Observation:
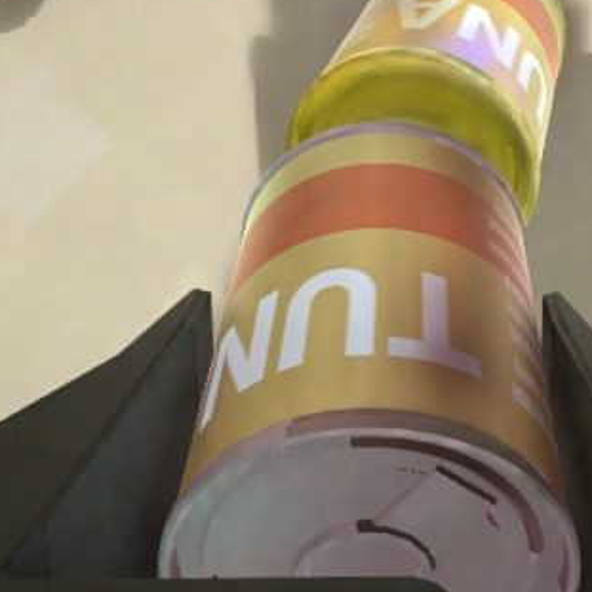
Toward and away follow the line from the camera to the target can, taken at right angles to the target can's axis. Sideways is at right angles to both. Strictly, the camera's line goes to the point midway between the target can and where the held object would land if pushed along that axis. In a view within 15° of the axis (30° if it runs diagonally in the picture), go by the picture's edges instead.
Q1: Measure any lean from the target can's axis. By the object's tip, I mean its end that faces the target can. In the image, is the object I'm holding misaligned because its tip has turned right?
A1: No

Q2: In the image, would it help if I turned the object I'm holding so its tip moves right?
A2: Yes

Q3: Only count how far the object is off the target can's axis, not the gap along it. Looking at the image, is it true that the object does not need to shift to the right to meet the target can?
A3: Yes

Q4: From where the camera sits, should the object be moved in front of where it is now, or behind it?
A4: in front

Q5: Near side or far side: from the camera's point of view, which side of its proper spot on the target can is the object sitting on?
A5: Far side

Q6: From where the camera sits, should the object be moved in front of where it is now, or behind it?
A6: in front
